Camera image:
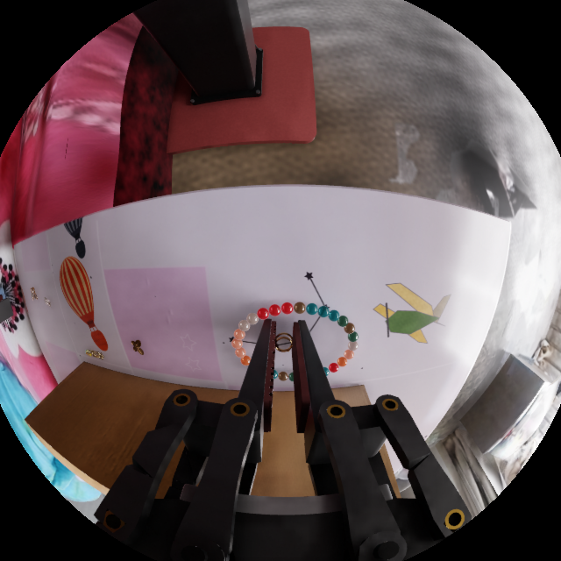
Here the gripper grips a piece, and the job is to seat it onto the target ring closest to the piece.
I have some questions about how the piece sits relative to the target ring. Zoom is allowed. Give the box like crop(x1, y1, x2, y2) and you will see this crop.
crop(240, 300, 340, 400)
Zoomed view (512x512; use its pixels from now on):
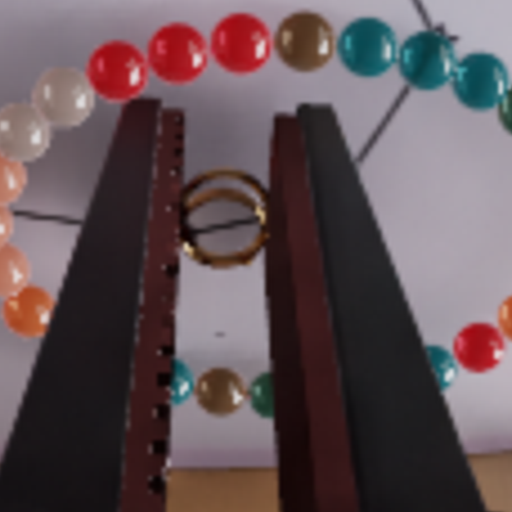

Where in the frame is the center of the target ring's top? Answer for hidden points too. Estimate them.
(224, 235)

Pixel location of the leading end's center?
(221, 215)

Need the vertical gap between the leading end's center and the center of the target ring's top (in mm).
4.9 mm

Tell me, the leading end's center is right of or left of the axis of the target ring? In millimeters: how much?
Left, 0.3 mm

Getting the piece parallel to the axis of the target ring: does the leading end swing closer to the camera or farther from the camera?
Closer

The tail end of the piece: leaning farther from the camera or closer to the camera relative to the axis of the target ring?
Closer

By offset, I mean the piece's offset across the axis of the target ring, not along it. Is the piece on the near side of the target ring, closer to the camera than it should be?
Yes

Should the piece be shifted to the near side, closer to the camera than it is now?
No

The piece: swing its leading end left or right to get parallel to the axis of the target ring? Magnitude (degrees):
Right, 1°

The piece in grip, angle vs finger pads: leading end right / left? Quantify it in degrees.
Unclear from this view: probably between 33° left and 23° right. I'd look again from closer, or from another side.
